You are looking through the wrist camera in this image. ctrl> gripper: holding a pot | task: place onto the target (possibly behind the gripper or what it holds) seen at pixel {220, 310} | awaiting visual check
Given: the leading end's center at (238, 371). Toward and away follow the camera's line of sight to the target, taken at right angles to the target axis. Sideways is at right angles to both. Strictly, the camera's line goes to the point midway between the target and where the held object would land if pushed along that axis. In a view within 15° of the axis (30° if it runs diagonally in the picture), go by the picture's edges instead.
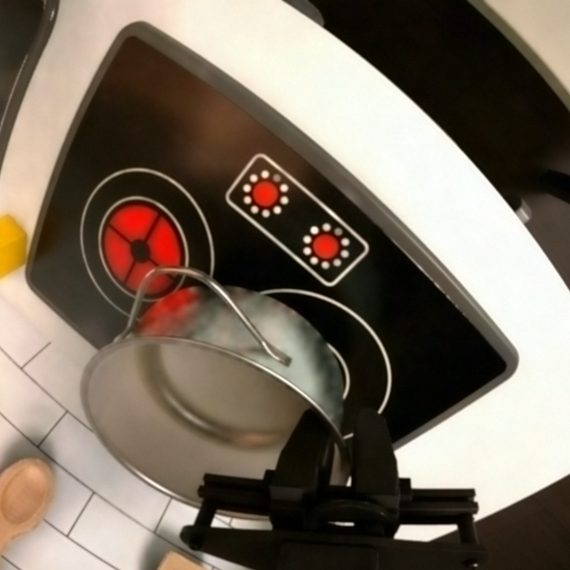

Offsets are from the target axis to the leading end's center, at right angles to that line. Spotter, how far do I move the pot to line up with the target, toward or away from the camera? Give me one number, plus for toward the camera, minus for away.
+8.5 mm
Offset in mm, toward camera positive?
-8.5 mm
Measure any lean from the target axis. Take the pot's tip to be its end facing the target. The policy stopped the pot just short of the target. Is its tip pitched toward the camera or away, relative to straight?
Its tip is pitched toward the camera.
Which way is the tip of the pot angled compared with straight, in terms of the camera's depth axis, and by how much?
Toward the camera, 3°
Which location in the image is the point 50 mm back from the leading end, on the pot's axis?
(206, 450)
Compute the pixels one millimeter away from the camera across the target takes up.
1.5
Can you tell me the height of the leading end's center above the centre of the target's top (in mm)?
21.6 mm
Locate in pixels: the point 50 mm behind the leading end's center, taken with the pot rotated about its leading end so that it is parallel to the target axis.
(198, 442)
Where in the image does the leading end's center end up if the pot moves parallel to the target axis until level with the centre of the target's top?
(251, 348)
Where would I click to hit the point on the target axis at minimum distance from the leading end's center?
(203, 330)
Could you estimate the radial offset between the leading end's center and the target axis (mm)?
27.3 mm
